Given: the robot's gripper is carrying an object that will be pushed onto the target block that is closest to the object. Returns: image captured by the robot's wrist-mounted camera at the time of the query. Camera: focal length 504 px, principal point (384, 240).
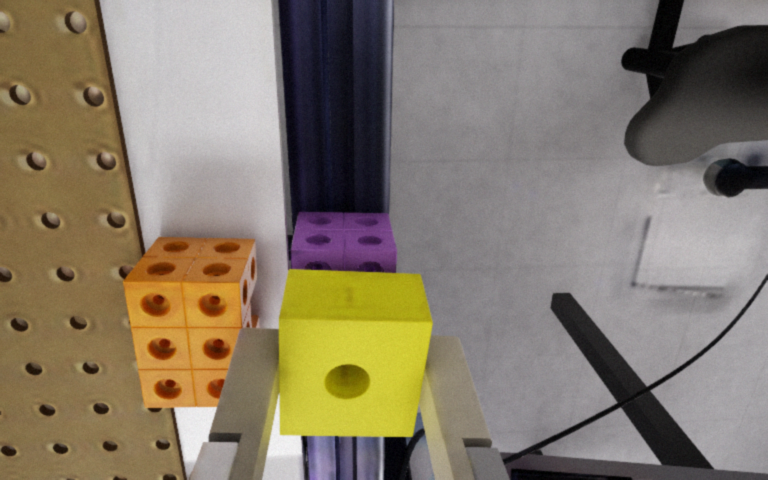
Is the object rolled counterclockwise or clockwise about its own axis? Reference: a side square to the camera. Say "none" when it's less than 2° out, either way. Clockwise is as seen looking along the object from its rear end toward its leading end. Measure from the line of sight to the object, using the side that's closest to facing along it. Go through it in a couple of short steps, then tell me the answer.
Across its leading end, its midline runs from (288, 326) to (413, 329)
Square to the camera, that would run from (288, 329) to (413, 326)
So it's rolled about 4° clockwise
Final answer: clockwise

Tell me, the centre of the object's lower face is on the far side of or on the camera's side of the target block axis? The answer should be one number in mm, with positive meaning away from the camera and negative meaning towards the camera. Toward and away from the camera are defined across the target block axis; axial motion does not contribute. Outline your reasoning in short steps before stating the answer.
Leading end at (351, 327), target block at (343, 315)
Gap along the axis ≈ 8.6 mm
Pushed straight on, it lands at (350, 315)
Its miss has a component of 0.4 px away from the camera
Scale that way ≈ 2.08 px/mm
Offset = 0.4 / 2.08 = 0.2 mm
Final answer: 0.2

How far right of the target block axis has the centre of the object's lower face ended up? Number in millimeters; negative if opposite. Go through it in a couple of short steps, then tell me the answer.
Leading end at (351, 327), target block at (343, 315)
Gap along the axis ≈ 8.6 mm
Pushed straight on, it lands at (350, 315)
Its miss has a component of 7.7 px right
Scale that way ≈ 2.46 px/mm
Offset = 7.7 / 2.46 = 3.1 mm
Final answer: 3.1

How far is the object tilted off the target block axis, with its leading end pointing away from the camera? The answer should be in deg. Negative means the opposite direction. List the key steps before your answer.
If it were straight, the object would be seen about 34° from end-on
It's seen about 37° from end-on
Its rear end leans 37 - 34 = 3° away from the camera, so its leading end points towards the camera
Final answer: -3

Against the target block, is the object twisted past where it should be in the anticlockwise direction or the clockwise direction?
clockwise

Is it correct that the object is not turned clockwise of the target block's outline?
No

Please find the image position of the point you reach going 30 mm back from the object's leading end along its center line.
(352, 382)

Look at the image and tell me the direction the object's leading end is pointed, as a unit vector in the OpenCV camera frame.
[-0.07, -0.46, 0.88]

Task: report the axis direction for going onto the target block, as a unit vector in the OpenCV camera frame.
[-0.08, -0.41, 0.91]

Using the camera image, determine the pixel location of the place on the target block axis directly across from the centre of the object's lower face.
(343, 327)
